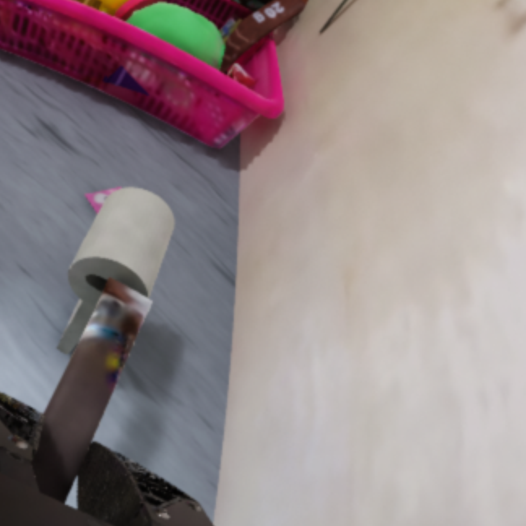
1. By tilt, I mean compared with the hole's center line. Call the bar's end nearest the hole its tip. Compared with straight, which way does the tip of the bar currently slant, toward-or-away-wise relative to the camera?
Toward the camera
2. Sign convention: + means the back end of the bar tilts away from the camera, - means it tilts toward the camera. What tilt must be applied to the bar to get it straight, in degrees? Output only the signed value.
-2
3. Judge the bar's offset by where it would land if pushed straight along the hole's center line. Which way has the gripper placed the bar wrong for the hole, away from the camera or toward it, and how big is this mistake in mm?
Toward the camera, 9.0 mm.
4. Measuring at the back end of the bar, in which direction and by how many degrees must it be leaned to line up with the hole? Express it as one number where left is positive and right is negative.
-3°
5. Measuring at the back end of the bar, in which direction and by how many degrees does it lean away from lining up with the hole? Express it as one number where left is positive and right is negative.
+3°
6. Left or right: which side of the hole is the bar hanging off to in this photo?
right
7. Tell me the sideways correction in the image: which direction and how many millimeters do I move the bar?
Left, 10.1 mm
